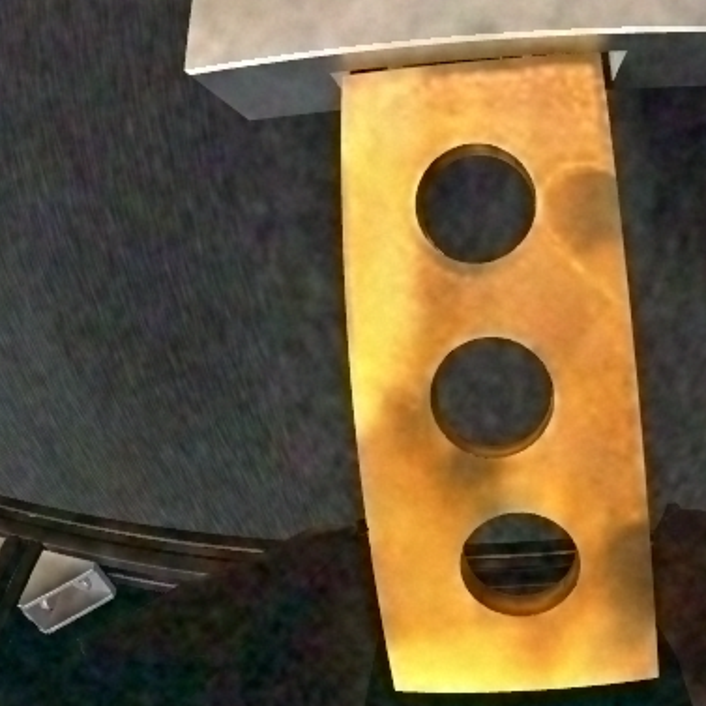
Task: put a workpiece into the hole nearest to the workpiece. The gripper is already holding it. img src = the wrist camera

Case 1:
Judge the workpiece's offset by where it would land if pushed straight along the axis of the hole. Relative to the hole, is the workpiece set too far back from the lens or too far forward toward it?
Too far forward toward the lens, 2.9 mm.
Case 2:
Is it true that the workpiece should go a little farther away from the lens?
Yes
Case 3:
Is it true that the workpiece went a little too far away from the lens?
No
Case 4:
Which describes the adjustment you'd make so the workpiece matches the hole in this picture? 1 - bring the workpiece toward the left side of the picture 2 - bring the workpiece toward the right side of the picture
2
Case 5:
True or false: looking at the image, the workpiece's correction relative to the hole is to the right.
True
